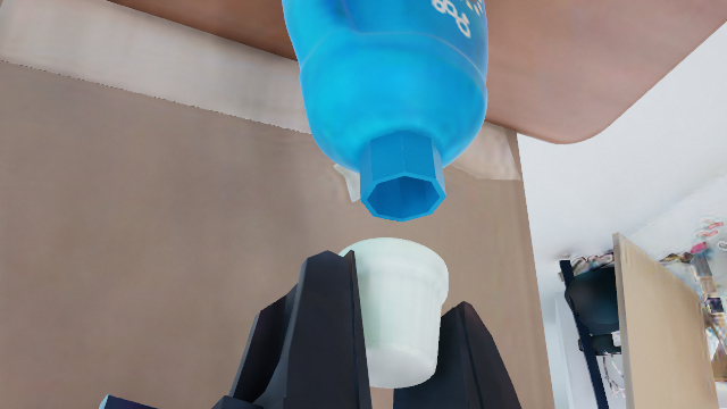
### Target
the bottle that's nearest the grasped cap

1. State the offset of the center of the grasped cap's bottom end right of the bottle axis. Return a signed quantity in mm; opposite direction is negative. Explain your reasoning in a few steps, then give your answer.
Leading end at (390, 269), bottle at (403, 198)
Gap along the axis ≈ 18.3 mm
Pushed straight on, it lands at (386, 203)
Its miss has a component of 17.8 px left
Scale that way ≈ 4.13 px/mm
Offset = 17.8 / 4.13 = 4.3 mm
=> -4.3
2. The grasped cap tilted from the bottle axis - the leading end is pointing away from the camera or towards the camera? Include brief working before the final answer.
If it were straight, the grasped cap would be seen about 61° from end-on
It's seen about 57° from end-on
Its tail end leans 61 - 57 = 4° towards the camera, so its leading end points away from the camera
=> away
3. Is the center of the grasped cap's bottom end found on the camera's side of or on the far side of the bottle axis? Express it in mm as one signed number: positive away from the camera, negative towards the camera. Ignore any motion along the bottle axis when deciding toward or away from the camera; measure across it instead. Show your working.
Leading end at (390, 269), bottle at (403, 198)
Gap along the axis ≈ 18.3 mm
Pushed straight on, it lands at (386, 203)
Its miss has a component of 3.8 px away from the camera
Scale that way ≈ 2.39 px/mm
Offset = 3.8 / 2.39 = 1.6 mm
=> 1.6
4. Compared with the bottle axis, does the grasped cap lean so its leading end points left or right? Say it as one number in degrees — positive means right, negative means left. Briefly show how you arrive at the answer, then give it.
Leading end at (390, 269)
20 mm back along its center line: (385, 352)
If it were straight, that would be at (395, 355)
The difference has a component of 9.5 px left
At about 4.89 px/mm, that's 9.5 / 4.89 = 1.9 mm
Its tail end leans asin(1.9 / 20) = 5° that way, so its leading end points right
=> 5
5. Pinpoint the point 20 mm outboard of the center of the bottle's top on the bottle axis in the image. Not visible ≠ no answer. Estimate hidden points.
(409, 271)
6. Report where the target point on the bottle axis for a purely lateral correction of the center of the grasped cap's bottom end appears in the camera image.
(409, 264)
